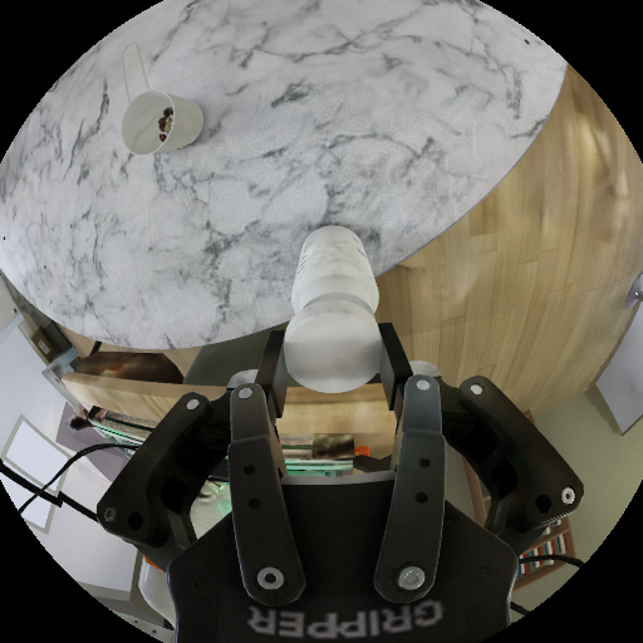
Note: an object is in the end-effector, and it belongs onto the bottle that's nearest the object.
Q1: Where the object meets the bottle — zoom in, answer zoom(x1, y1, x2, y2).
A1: zoom(250, 250, 410, 410)
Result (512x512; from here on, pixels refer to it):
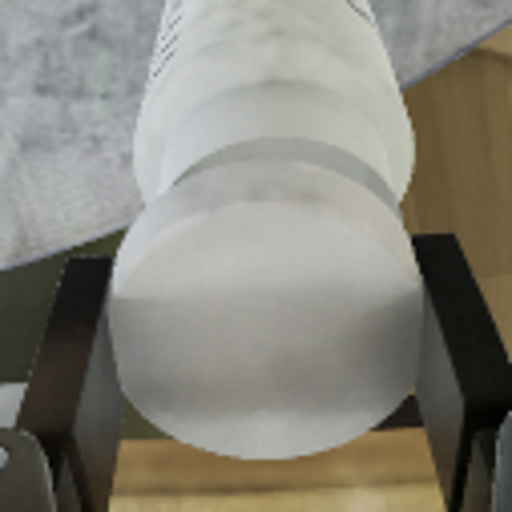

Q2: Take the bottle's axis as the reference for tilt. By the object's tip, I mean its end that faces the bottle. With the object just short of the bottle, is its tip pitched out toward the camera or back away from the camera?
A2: Back away from the camera
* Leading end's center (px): (266, 296)
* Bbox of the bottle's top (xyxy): [154, 137, 403, 330]
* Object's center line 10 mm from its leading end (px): (267, 337)
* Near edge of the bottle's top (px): (275, 135)
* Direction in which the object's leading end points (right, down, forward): [0.02, -0.52, 0.86]
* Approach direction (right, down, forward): [0.02, -0.63, 0.78]
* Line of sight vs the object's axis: 36 degrees
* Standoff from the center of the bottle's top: 1.06 cm
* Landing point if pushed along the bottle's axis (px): (265, 251)
